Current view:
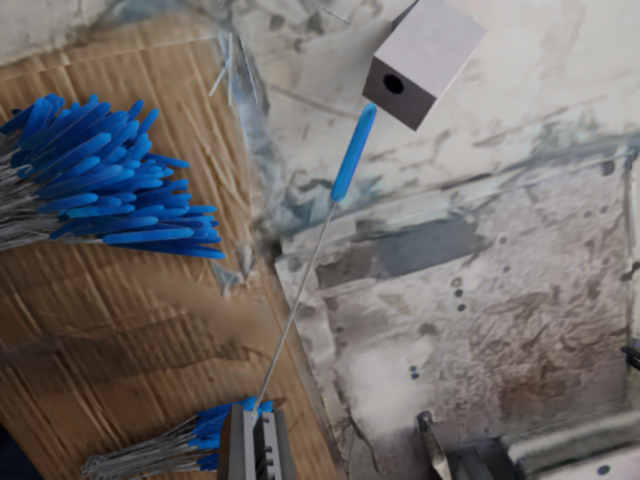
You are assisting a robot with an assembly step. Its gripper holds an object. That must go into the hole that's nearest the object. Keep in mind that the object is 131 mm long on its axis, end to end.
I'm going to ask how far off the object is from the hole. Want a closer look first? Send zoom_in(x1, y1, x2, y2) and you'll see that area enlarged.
zoom_in(330, 60, 440, 170)
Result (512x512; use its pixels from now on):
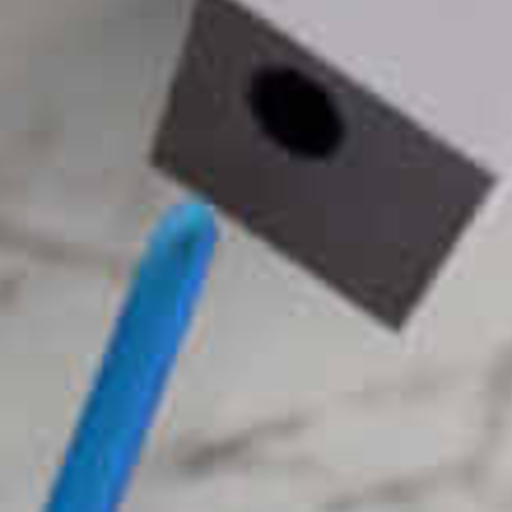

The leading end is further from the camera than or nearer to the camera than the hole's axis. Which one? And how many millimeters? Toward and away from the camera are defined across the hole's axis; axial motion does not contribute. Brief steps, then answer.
Leading end at x=196, y=208, hole at x=295, y=113
Gap along the axis ≈ 12.1 mm
Pushed straight in, it lands at x=271, y=115
Its miss has a component of 17.0 px further from the camera
Scale that way ≈ 7.45 px/mm
Offset = 17.0 / 7.45 = 2.3 mm
Answer: 2.3 mm further
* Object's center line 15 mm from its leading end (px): x=140, y=354
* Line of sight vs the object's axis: 56°
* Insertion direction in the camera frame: [0.59, -0.78, 0.23]
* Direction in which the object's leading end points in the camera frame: [0.35, -0.91, 0.22]
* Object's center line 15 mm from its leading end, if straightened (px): x=99, y=330
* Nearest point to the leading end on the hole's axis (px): x=219, y=208
